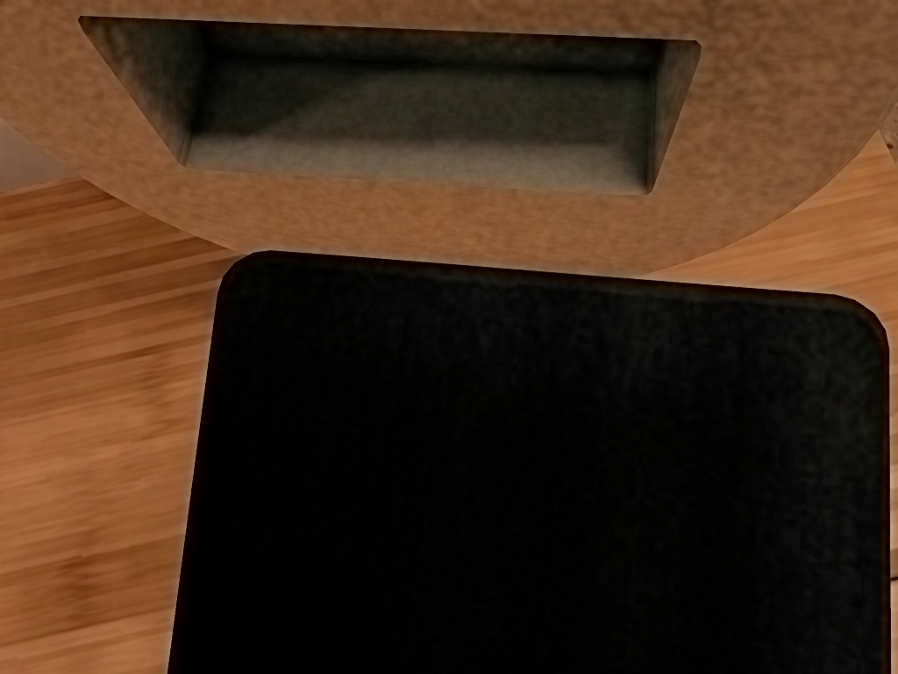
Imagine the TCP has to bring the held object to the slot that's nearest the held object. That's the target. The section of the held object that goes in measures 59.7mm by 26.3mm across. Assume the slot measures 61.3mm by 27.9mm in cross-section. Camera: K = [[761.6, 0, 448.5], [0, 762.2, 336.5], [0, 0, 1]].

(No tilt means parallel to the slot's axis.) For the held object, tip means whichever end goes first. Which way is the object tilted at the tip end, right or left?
Left
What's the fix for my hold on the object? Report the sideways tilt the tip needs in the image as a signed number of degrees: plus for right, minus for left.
2°
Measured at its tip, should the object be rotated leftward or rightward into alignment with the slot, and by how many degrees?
Rightward, 2°
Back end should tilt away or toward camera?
toward
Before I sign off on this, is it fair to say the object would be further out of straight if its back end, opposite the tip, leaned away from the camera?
Yes
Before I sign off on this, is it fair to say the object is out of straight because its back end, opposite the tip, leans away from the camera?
Yes
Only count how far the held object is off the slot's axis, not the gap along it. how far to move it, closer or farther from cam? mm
closer, 1.1 mm
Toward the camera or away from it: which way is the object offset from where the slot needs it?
Away
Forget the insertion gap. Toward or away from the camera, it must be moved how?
Toward the camera
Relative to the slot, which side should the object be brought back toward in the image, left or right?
Left
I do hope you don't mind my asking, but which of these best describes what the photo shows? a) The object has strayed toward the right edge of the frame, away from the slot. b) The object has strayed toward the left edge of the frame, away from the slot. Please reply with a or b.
a
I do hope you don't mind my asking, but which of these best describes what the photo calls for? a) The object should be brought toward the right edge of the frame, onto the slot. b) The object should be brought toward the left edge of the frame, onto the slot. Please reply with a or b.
b
